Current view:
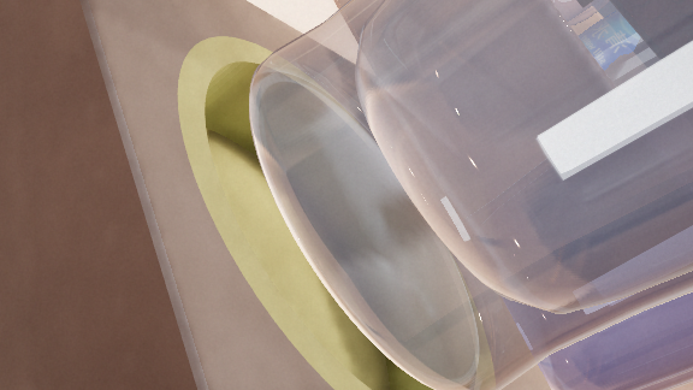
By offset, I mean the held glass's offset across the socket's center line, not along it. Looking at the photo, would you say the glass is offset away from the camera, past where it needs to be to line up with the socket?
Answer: Yes
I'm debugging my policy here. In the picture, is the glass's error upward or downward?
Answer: Downward
